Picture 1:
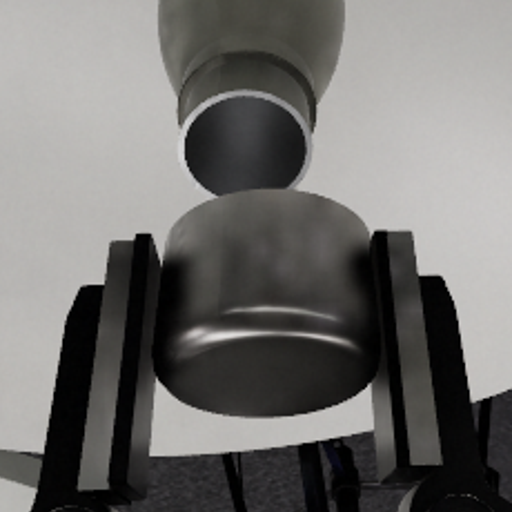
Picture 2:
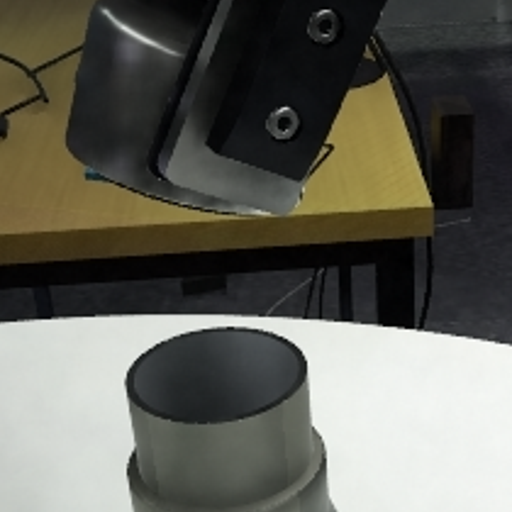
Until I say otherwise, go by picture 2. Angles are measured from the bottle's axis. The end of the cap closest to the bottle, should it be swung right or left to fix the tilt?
It should be swung right.

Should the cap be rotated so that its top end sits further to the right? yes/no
no

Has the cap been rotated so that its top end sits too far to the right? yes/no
yes

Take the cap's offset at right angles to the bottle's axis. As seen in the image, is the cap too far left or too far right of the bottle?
Too far left

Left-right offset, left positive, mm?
1.9 mm

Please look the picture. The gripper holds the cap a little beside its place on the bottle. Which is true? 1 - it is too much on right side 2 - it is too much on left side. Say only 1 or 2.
2

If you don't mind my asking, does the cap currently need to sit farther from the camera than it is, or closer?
closer

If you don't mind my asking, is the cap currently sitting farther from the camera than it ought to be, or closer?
farther

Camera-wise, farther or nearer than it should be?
Farther

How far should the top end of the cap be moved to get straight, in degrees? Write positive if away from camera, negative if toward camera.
-6°

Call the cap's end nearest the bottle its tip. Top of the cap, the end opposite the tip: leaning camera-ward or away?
Away

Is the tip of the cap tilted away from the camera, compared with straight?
No
